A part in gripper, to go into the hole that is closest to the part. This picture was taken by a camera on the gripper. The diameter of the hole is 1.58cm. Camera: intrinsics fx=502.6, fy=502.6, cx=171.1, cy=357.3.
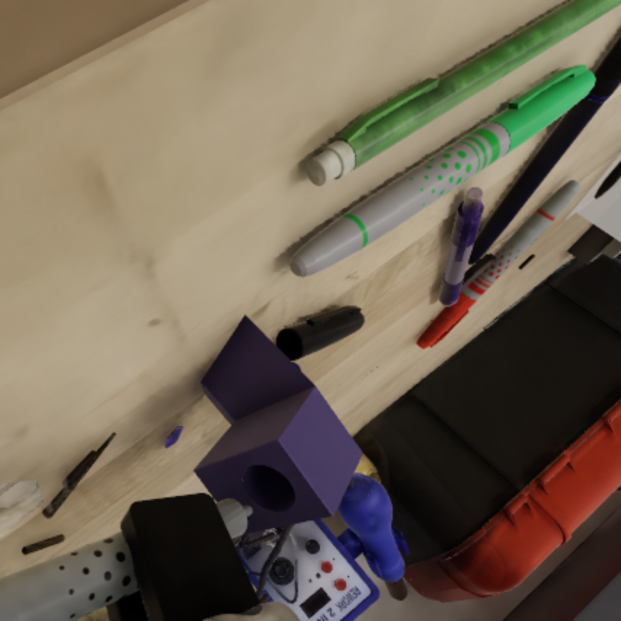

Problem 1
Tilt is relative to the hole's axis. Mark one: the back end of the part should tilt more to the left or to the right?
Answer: right
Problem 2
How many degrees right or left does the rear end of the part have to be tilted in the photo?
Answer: 23° right.
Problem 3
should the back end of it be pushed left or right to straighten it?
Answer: right
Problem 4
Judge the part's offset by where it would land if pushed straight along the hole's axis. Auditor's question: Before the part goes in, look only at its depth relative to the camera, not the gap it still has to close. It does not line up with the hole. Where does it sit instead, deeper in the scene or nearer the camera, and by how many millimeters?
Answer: Deeper in the scene, 1.0 mm
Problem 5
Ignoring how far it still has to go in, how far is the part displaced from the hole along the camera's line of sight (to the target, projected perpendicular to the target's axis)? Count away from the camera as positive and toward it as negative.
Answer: +1.0 mm
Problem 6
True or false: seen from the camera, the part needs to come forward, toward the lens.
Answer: True
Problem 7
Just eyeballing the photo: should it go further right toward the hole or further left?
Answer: It should go further right.
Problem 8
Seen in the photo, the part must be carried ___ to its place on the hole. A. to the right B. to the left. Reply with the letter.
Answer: A
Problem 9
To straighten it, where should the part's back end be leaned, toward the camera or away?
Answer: It should be leaned away from the camera.
